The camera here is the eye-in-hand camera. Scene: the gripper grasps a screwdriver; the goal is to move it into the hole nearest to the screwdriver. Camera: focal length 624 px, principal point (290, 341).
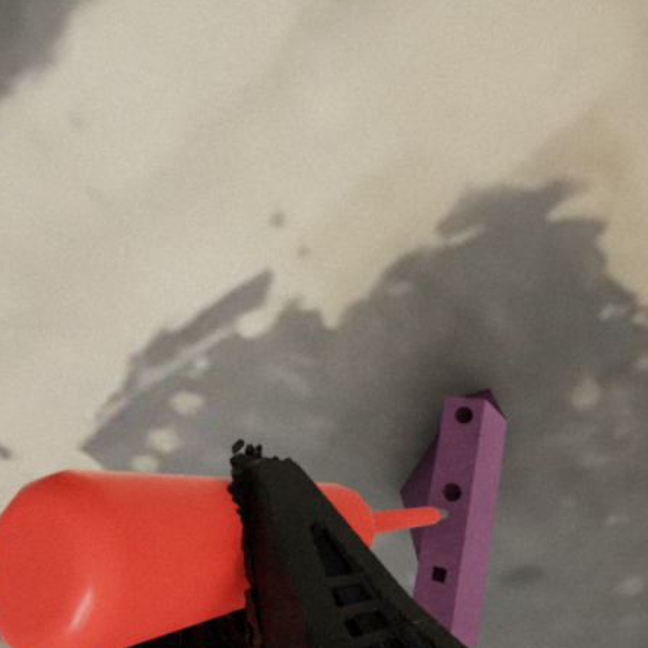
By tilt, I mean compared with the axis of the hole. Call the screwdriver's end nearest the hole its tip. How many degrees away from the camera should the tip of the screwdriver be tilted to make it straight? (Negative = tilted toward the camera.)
-5°
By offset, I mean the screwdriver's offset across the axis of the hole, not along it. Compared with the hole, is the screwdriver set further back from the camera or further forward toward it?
Further forward
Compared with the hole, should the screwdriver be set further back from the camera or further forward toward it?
Further back
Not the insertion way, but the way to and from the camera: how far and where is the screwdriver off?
6.3 mm too close to the camera
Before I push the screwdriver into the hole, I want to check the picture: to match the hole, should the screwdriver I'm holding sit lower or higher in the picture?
higher
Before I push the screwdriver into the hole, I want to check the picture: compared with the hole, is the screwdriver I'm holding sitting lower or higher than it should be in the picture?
lower
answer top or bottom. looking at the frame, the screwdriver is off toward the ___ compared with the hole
bottom
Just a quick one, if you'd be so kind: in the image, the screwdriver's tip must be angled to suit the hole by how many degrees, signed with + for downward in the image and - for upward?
+8°
